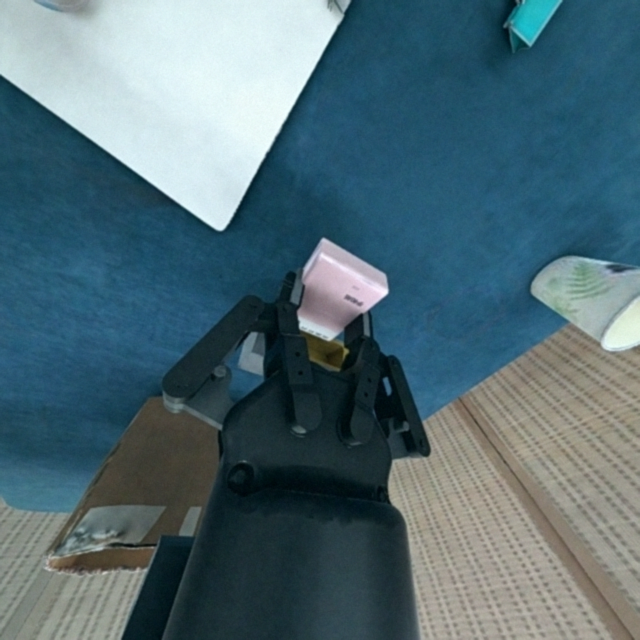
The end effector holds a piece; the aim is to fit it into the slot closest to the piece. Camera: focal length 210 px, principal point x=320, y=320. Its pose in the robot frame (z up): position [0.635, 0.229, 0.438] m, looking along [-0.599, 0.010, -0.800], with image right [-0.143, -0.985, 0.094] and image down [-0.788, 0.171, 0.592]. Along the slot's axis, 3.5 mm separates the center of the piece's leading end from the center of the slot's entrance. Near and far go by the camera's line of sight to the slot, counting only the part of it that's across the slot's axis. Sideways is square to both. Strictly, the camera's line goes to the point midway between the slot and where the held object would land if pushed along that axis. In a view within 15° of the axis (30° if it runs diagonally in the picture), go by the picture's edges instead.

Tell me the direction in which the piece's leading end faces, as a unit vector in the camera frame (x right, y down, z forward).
[-0.49, 0.52, 0.70]
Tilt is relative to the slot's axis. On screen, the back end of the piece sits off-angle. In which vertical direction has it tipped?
Up
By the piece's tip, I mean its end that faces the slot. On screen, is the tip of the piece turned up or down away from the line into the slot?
down
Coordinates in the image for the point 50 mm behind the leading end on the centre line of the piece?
x=336, y=287
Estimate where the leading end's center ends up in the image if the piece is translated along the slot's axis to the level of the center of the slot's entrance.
x=304, y=324
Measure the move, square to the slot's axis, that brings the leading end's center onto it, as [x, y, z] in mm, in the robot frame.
[-16.9, -10.1, 15.1]
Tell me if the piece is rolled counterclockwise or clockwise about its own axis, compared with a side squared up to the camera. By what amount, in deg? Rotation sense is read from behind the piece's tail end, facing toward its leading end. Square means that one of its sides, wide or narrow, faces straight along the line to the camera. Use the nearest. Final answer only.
counterclockwise, 23°
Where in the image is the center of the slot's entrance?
x=319, y=347
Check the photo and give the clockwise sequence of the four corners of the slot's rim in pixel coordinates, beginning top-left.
x=294, y=324, x=343, y=346, x=342, y=369, x=289, y=348
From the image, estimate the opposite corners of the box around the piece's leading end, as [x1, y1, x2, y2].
[276, 303, 330, 342]
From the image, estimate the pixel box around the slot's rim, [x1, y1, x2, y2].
[289, 324, 343, 369]
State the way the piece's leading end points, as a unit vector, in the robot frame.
[-0.76, 0.58, -0.29]
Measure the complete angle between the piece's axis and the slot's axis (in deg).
6°
